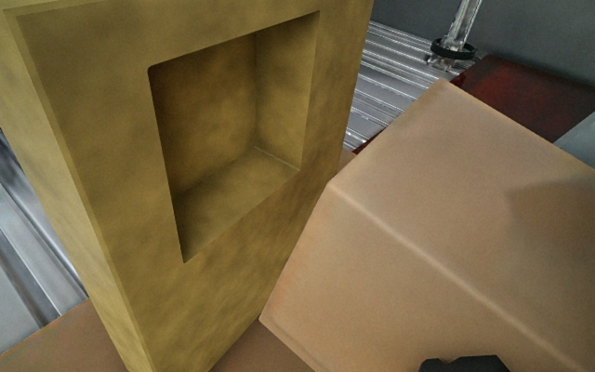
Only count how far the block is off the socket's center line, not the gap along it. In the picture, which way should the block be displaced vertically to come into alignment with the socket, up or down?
Up
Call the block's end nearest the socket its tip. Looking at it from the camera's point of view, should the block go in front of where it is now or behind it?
front
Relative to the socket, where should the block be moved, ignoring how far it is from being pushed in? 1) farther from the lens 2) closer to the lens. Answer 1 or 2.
2
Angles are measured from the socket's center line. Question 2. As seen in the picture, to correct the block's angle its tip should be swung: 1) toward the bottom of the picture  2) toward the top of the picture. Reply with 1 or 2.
1
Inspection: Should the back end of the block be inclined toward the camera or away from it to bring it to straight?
The back end should be inclined 9° toward the camera.
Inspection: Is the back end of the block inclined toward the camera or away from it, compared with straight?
The back end is inclined 9° away from the camera.
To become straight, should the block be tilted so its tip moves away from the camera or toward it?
It should be tilted so its tip moves away from the camera.
